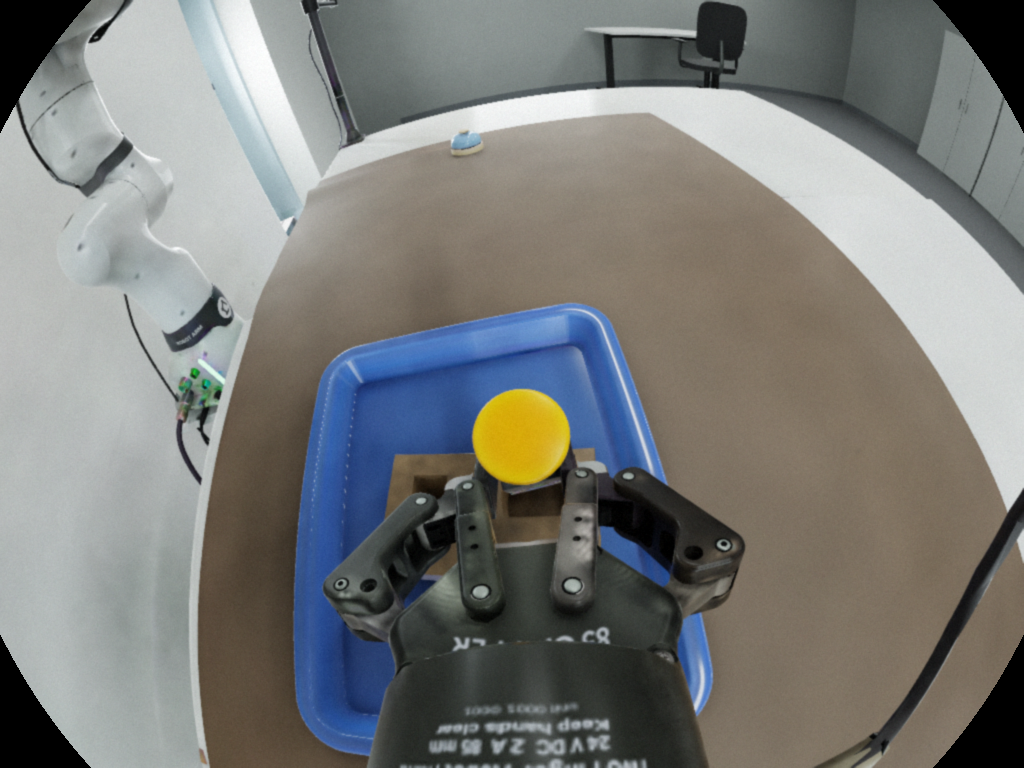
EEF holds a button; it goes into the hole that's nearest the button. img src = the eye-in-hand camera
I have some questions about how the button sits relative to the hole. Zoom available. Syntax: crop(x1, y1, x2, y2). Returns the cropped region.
crop(460, 260, 730, 530)
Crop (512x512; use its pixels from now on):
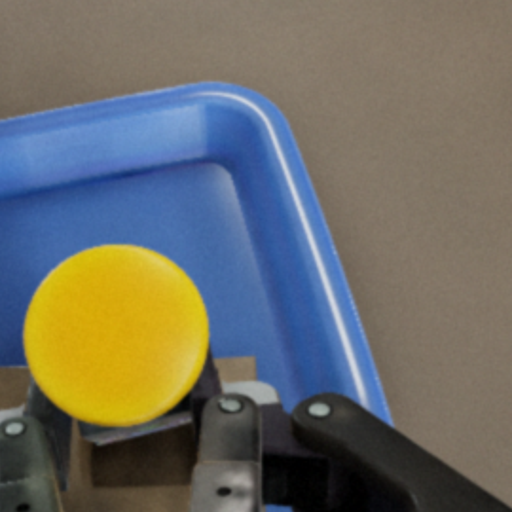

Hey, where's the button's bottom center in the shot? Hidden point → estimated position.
(139, 388)

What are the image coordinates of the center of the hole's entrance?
(138, 437)

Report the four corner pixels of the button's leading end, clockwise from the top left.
(73, 358), (183, 330), (207, 418), (93, 447)

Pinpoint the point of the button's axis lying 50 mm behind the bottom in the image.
(125, 356)

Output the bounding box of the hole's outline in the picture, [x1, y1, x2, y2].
[75, 387, 201, 487]

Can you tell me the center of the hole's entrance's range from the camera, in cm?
24.8 cm

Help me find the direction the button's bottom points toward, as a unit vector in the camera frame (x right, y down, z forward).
[0.12, 0.35, 0.93]

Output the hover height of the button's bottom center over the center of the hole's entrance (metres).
0.0275 m

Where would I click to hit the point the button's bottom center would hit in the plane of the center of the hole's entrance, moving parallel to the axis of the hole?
(147, 420)

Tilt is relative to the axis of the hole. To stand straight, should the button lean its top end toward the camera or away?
away

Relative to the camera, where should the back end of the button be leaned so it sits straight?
Away from the camera

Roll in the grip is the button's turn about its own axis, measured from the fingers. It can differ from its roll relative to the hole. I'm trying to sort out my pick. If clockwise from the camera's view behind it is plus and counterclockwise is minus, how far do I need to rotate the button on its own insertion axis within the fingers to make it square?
8°

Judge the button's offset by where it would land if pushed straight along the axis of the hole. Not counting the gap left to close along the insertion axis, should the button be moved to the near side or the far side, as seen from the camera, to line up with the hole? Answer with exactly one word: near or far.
near

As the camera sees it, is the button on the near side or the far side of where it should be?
the far side

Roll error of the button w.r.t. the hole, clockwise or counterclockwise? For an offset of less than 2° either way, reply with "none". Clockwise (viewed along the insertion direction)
Counterclockwise

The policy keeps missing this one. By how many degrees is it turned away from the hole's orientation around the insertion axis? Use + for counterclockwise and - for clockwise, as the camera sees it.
13°
